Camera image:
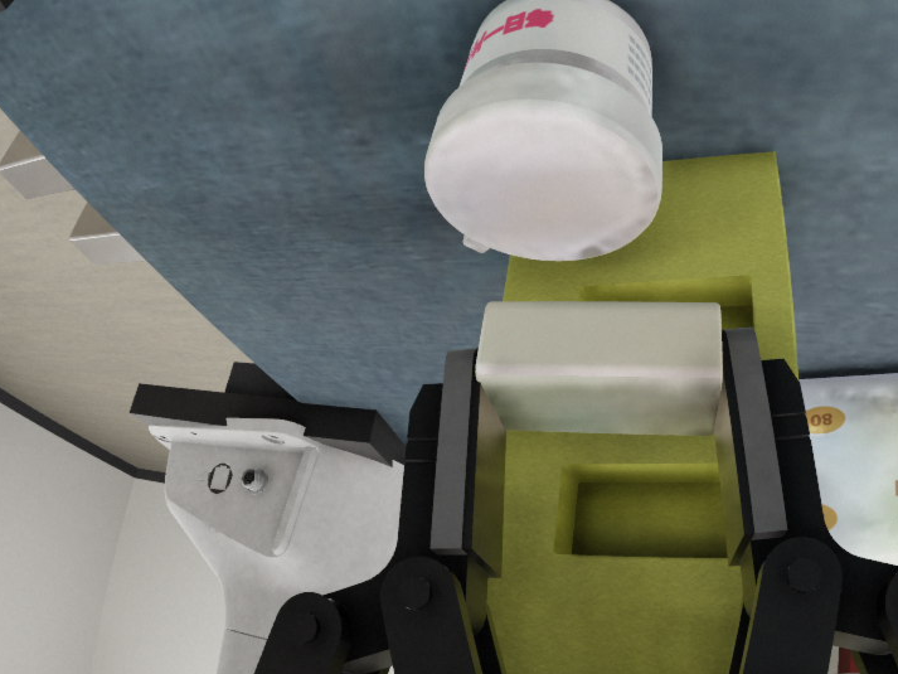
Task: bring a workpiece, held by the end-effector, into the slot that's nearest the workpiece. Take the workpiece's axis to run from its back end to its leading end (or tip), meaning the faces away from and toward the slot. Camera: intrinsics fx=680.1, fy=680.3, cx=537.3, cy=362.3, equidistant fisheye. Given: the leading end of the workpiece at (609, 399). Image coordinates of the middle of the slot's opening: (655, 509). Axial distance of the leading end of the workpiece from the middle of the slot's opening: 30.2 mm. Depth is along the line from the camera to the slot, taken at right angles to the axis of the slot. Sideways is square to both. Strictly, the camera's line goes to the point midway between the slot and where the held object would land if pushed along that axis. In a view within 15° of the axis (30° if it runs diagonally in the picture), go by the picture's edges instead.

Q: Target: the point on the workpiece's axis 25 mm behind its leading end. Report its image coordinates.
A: (598, 336)
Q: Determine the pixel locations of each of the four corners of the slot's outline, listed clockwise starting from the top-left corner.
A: (562, 464), (757, 461), (756, 557), (552, 554)
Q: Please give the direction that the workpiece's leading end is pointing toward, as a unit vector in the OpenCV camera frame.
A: [0.16, 0.47, 0.87]
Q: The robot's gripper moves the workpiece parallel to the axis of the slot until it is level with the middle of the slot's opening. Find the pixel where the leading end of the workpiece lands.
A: (636, 450)
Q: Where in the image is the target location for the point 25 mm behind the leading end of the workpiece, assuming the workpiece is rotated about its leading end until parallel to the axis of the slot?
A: (575, 339)
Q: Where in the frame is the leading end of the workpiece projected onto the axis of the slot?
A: (630, 469)
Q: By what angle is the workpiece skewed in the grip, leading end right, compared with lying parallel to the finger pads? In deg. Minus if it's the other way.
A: 0.3
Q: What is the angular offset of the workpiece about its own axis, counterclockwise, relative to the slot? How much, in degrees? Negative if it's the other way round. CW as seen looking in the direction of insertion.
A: 0.7
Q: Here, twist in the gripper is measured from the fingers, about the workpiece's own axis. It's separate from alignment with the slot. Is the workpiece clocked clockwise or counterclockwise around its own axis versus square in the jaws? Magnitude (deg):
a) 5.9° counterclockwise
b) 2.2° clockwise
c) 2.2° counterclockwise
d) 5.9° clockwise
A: d
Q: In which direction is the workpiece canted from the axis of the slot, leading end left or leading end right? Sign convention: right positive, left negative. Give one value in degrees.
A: -8.0
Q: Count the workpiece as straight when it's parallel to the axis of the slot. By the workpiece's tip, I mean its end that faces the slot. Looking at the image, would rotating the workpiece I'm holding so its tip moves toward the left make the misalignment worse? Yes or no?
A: Yes
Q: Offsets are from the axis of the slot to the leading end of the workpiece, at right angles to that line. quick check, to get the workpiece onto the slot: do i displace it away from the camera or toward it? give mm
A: toward the camera, 15.1 mm
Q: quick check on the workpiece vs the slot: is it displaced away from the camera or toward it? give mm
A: away from the camera, 15.1 mm
